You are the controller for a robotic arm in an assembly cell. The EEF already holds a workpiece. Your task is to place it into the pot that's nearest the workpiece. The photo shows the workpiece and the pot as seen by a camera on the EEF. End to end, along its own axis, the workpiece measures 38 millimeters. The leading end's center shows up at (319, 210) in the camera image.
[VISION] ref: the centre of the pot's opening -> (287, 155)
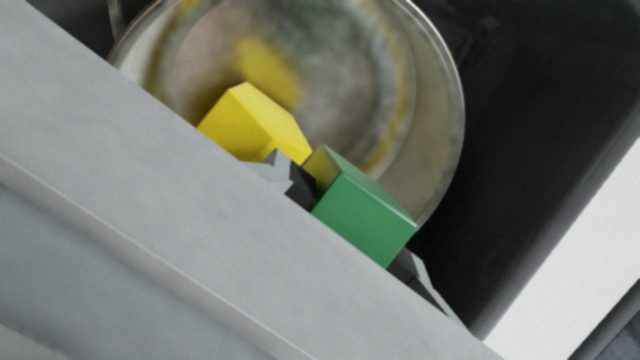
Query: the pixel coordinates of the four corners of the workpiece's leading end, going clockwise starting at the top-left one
(321, 141), (384, 187), (317, 273), (253, 233)
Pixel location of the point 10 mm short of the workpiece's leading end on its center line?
(323, 220)
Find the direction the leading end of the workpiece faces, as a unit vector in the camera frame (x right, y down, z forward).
[-0.13, -0.25, 0.96]
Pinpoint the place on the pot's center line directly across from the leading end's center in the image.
(291, 173)
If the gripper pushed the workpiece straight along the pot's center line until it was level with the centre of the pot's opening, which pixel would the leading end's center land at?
(314, 190)
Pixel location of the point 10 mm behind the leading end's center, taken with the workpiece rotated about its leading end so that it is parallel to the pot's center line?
(323, 228)
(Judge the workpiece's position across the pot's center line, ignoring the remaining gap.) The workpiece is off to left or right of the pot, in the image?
Right
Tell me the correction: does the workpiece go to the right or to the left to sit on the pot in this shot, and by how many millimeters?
To the left, 6 millimeters
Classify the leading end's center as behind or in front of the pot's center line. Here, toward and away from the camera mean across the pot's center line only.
Behind
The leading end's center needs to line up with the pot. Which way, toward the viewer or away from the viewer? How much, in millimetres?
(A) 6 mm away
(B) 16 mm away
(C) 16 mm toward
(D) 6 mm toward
C
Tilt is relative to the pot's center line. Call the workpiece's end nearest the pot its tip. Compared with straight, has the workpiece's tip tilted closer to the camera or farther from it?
Farther from the camera.
